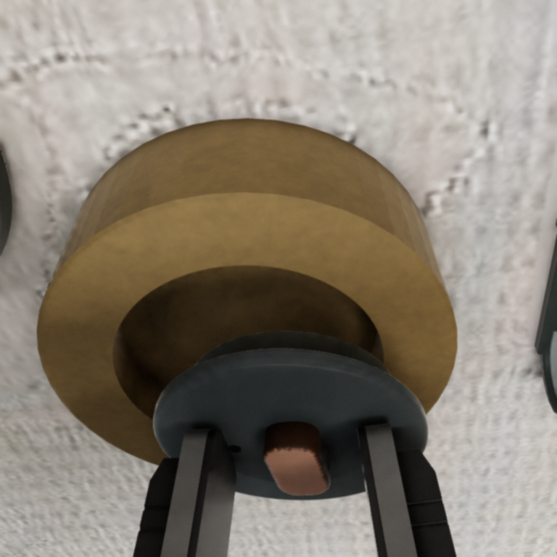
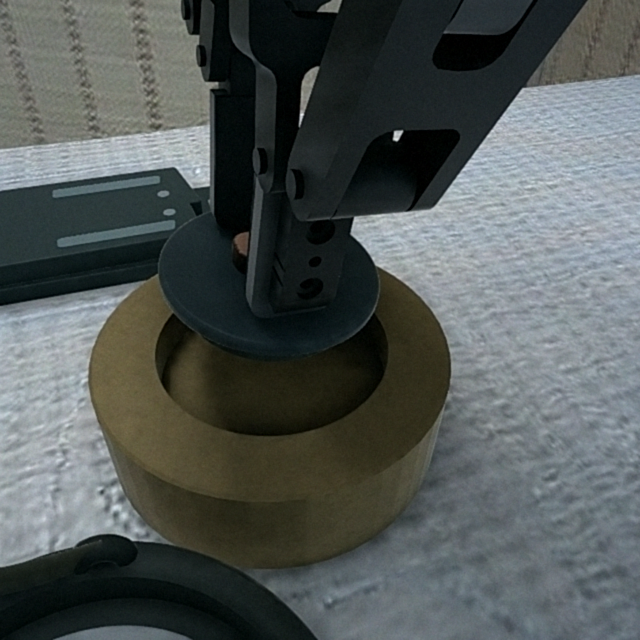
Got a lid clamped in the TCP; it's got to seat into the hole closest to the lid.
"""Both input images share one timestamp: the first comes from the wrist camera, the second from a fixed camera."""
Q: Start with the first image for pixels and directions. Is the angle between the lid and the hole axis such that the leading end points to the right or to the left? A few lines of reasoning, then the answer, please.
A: Leading end at [291, 394]
10 mm back along its center line: [289, 432]
If it were straight, that would be at [292, 429]
The difference has a component of 2.7 px to the left
At about 4.45 px/mm, that's 2.7 / 4.45 = 0.6 mm
Its tail end leans asin(0.6 / 10) = 3° that way, so its leading end points to the right
Final answer: right
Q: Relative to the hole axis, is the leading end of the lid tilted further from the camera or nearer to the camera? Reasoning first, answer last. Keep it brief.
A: If it were straight, the lid would be seen about 51° from end-on
It's seen about 57° from end-on
Its tail end leans 57 - 51 = 6° further from the camera, so its leading end points nearer to the camera
Final answer: nearer
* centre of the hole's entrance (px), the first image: [249, 369]
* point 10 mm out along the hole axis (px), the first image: [247, 401]
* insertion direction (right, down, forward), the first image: [-0.01, -0.65, 0.76]
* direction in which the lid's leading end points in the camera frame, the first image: [0.05, -0.73, 0.68]
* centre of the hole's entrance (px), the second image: [273, 342]
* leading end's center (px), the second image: [268, 299]
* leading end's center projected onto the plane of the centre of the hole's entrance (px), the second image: [268, 319]
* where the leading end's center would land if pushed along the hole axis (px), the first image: [290, 369]
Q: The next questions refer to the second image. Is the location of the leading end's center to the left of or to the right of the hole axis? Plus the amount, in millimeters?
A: 1.0 mm left
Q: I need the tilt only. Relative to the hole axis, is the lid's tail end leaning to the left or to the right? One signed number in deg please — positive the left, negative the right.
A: -7
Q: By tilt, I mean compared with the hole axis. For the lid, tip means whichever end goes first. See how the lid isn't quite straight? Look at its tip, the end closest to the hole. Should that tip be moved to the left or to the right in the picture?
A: Right
